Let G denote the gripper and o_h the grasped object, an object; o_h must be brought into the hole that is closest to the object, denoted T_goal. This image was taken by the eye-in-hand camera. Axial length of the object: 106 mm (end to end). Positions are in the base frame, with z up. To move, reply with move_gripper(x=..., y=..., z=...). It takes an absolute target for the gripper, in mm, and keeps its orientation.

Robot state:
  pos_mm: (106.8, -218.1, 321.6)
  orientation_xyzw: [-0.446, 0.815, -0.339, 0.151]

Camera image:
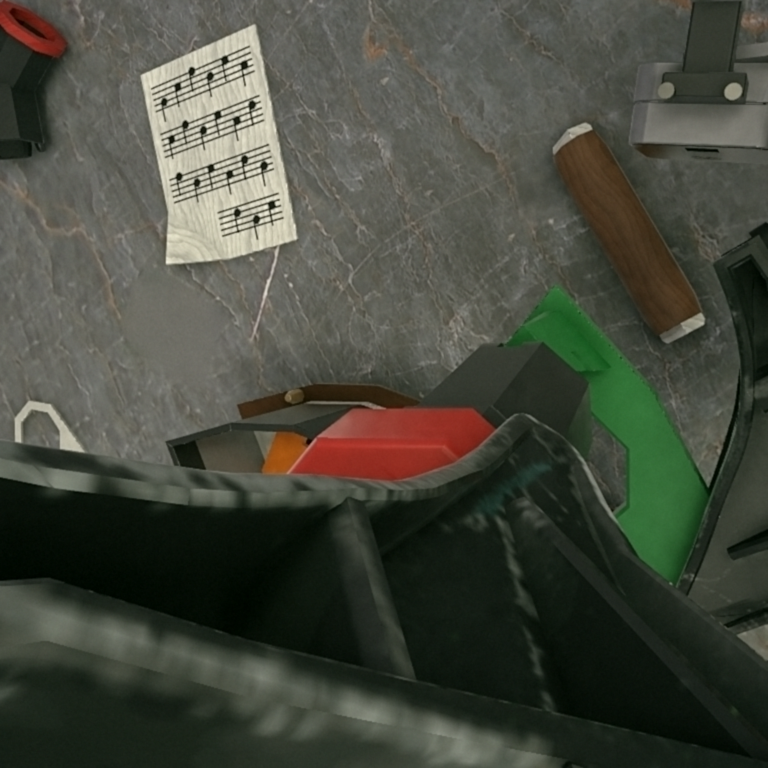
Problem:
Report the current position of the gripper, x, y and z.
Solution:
(106.8, -218.1, 321.6)

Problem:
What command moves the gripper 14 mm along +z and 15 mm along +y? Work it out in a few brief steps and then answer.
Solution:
Now at (106.8, -218.1, 321.6)
Move by (0.0, 15.0, 14.0)
x: 106.8 + 0.0 = 106.8
y: -218.1 + 15.0 = -203.1
z: 321.6 + 14.0 = 335.6
Answer: move_gripper(x=106.8, y=-203.1, z=335.6)

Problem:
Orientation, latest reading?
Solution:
[-0.446, 0.815, -0.339, 0.151]
